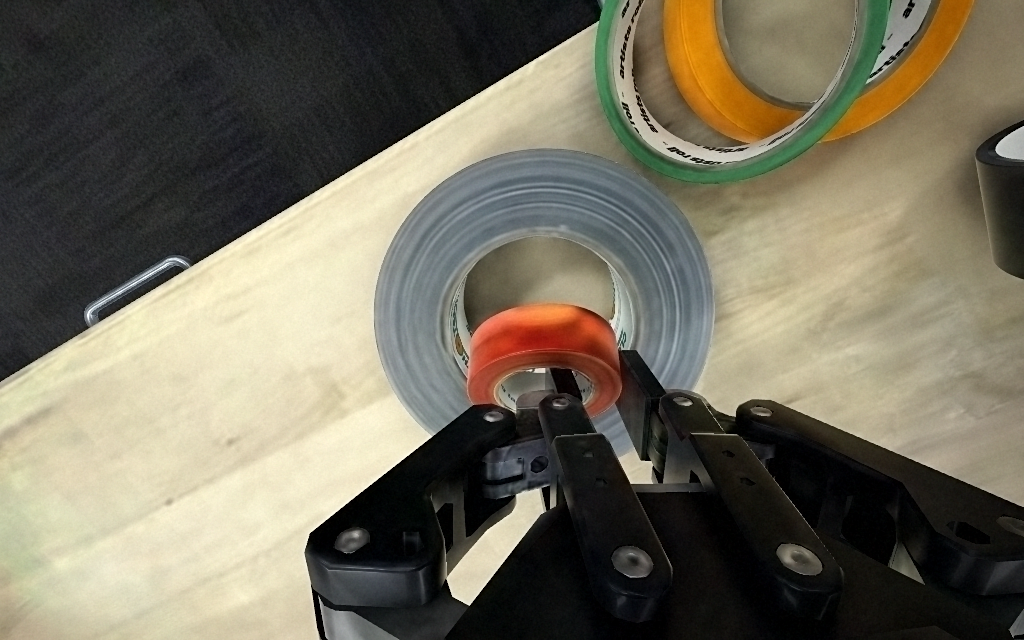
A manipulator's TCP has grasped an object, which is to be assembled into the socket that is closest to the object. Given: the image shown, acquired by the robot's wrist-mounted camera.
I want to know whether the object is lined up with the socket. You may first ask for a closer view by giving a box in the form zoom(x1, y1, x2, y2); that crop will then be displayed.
zoom(360, 170, 670, 480)
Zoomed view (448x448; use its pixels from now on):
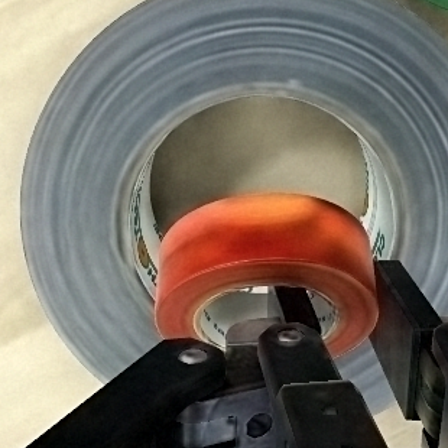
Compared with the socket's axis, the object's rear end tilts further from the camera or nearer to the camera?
Further
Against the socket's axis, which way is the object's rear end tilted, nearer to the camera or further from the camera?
Further
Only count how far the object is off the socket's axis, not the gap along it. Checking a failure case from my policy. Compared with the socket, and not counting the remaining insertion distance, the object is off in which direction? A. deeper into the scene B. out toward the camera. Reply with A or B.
A
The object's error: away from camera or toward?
Away from the camera.
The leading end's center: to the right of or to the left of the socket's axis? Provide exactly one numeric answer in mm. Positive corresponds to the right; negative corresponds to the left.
0.3
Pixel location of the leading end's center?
(264, 258)
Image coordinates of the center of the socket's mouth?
(261, 231)
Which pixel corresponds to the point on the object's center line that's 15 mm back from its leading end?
(267, 309)
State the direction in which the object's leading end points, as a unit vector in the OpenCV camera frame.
[-0.01, -0.78, 0.62]
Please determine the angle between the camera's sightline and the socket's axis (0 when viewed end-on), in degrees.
20 deg
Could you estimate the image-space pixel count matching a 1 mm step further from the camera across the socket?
3.3
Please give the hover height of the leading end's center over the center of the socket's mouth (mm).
18.5 mm
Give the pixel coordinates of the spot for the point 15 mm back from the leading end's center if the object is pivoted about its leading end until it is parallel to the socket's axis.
(266, 283)
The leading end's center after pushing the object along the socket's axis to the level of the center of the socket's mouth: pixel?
(262, 233)
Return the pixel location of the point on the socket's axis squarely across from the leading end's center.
(262, 255)
